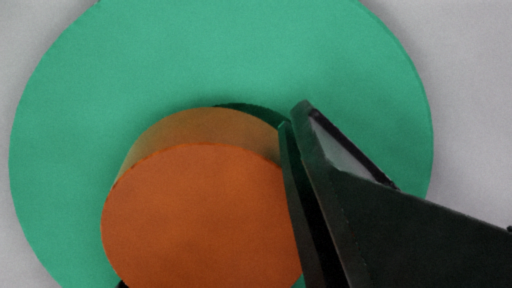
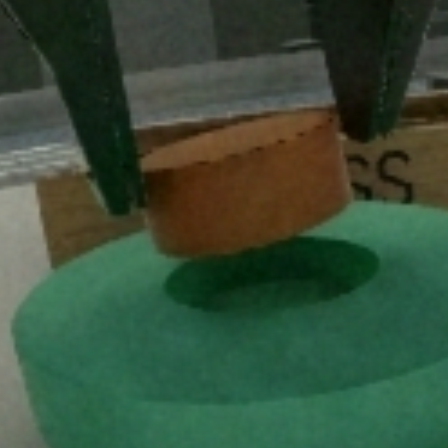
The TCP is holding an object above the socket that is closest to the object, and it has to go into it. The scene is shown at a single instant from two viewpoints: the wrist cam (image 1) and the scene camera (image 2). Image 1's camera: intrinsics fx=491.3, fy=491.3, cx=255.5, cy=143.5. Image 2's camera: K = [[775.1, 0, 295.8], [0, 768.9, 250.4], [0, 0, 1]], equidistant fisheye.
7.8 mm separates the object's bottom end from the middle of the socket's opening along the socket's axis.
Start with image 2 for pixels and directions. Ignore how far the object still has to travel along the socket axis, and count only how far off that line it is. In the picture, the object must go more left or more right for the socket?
More right

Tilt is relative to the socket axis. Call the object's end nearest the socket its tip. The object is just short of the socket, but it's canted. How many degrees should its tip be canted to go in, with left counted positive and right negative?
+8°

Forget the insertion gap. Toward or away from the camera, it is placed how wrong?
Too far away from the camera

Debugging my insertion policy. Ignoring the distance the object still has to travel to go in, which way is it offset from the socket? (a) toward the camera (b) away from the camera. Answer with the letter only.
b

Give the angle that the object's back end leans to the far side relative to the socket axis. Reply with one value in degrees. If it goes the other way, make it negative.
1
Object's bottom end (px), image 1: (213, 192)
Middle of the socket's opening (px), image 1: (234, 186)
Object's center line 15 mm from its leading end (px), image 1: (208, 239)
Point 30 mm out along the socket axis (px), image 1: (253, 274)
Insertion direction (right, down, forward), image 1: [-0.14, -0.39, 0.91]
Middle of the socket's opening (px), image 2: (271, 270)
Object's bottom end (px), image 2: (252, 220)
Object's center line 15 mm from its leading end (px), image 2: (231, 138)
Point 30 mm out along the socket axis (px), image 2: (251, 97)
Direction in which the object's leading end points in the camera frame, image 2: [0.23, 0.93, 0.29]
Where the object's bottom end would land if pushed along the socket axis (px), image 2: (257, 262)
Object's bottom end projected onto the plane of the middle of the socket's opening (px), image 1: (211, 174)

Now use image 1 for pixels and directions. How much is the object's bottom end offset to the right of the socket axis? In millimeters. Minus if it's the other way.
-4

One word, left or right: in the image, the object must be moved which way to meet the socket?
right
